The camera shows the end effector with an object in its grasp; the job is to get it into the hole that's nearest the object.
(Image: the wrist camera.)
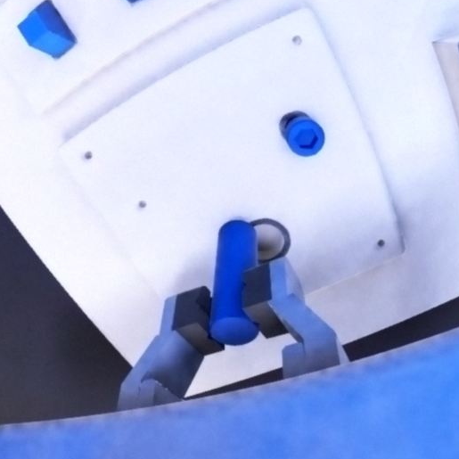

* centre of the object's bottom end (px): (237, 235)
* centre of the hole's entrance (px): (263, 242)
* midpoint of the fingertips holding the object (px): (233, 286)
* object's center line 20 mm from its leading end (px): (236, 268)
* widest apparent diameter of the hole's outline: 41 px
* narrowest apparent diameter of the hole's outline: 36 px
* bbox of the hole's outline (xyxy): [243, 224, 284, 260]
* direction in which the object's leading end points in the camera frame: [0.07, -0.69, 0.72]
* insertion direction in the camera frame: [0.06, -0.54, 0.84]
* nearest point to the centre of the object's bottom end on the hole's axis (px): (264, 244)
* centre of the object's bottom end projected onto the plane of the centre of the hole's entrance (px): (237, 232)
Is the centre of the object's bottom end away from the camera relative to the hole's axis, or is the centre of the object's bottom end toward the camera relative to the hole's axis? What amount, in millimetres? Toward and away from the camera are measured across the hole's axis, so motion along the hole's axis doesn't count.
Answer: 5 mm toward
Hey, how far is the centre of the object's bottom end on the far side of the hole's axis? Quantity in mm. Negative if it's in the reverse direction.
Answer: -5
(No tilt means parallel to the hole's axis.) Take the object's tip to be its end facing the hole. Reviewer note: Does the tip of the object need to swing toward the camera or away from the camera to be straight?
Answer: The tip needs to swing 11° away from the camera.
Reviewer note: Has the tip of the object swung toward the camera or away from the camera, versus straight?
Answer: The tip has swung 11° toward the camera.
